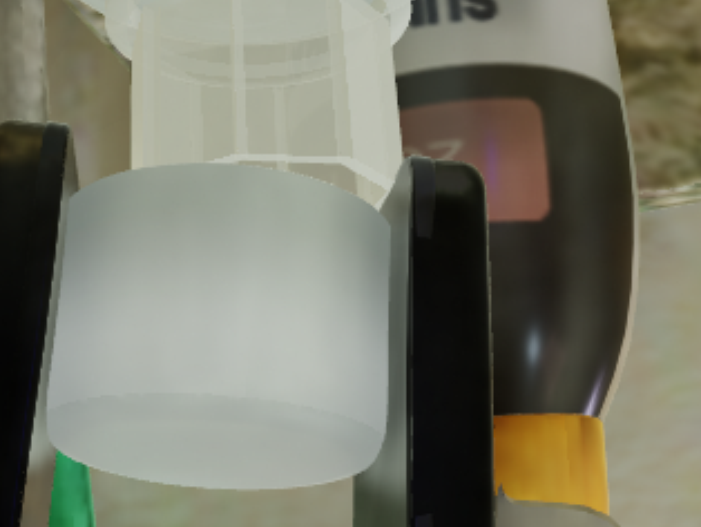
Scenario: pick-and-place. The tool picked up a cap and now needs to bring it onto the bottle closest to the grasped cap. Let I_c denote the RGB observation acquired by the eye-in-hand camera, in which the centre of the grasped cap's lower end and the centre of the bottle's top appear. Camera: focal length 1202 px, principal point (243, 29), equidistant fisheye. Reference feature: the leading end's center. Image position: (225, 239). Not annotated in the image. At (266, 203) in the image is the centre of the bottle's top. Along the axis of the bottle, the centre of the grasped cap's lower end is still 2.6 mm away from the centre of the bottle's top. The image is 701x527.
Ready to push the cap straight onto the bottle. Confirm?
Not yet. Tilt the cap's rear end 5° right and 6° away from the camera, pivoting on its leading end. Shift the cap 3.6 mm right and 1.5 mm toward the camera. Then push it straight on.

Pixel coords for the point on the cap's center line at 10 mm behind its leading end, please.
(218, 350)

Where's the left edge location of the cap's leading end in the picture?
(58, 231)

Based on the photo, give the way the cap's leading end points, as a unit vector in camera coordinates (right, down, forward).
[0.05, -0.83, 0.56]

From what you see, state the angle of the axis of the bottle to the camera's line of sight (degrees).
71

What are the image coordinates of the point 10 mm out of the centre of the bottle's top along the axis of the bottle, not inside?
(271, 317)

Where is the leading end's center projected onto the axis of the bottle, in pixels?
(268, 232)

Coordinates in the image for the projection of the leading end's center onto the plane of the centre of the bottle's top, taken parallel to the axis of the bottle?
(224, 211)
